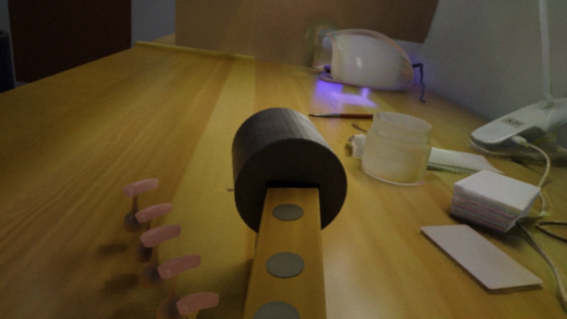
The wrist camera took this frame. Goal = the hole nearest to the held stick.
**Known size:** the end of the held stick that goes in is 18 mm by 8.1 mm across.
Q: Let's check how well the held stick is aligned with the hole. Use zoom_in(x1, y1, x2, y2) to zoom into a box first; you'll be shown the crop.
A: zoom_in(170, 99, 390, 319)
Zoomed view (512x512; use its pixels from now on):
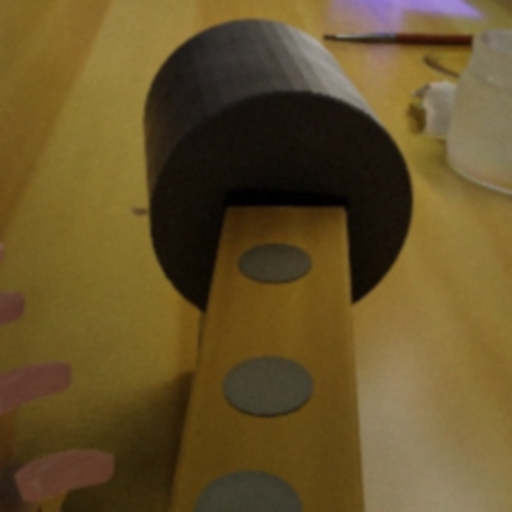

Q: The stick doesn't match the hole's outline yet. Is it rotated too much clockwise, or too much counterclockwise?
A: It's rotated too much counterclockwise.

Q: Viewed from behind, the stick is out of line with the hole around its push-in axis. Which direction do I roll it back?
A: Clockwise

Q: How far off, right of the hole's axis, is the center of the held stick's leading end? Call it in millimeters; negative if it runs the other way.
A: 0

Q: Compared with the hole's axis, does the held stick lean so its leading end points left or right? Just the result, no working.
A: right

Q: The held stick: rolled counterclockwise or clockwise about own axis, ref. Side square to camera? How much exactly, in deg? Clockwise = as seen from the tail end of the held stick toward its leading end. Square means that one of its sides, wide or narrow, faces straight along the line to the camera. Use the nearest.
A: counterclockwise, 4 degrees

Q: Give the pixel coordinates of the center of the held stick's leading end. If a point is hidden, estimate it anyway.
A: [285, 227]

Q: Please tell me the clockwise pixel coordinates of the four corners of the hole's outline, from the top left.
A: [225, 186], [350, 194], [340, 249], [218, 242]

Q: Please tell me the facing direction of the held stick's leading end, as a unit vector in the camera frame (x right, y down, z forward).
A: [0.05, -0.40, 0.91]

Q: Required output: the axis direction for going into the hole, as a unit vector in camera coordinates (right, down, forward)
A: [-0.15, -0.38, 0.91]

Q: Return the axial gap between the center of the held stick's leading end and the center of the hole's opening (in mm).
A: 2 mm

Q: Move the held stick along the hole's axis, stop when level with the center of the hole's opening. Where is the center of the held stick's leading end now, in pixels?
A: [283, 220]

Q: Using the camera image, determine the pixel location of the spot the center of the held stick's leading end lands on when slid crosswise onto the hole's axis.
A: [287, 225]
